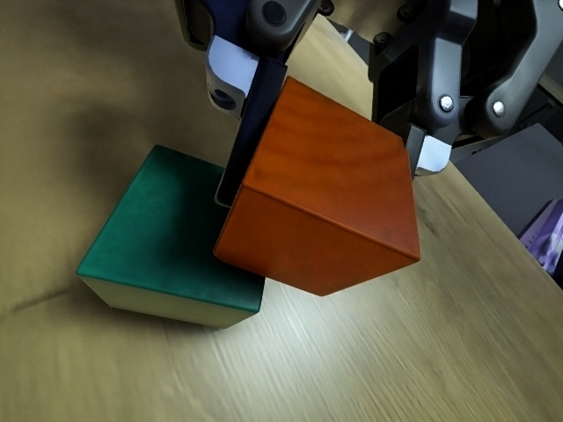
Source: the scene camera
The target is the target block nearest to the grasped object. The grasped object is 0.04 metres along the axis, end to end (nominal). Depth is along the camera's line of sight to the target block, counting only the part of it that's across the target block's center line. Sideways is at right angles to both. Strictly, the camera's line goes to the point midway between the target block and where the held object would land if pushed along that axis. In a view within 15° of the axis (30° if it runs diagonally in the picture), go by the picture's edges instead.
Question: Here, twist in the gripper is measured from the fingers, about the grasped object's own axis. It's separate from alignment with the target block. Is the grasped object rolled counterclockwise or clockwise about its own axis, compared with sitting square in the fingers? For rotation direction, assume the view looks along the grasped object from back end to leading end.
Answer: clockwise
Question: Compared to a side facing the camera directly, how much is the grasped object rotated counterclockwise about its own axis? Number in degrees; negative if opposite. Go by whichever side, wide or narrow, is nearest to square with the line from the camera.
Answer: 23
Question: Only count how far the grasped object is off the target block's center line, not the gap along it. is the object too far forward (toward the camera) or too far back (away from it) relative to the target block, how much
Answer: too far back, 10.6 mm
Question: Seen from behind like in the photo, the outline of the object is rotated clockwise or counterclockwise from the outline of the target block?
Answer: clockwise
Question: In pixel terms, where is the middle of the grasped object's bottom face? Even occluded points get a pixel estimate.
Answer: (282, 227)
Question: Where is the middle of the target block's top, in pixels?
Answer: (202, 219)
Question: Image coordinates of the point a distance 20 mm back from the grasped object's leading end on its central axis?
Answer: (307, 199)
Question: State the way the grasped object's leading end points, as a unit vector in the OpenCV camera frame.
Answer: [-0.37, 0.47, 0.80]
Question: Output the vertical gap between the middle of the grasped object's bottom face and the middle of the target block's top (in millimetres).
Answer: 2.9
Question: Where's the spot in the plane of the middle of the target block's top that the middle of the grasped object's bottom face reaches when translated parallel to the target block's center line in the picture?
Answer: (279, 230)
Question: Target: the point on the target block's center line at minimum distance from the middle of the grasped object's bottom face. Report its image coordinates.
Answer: (203, 215)
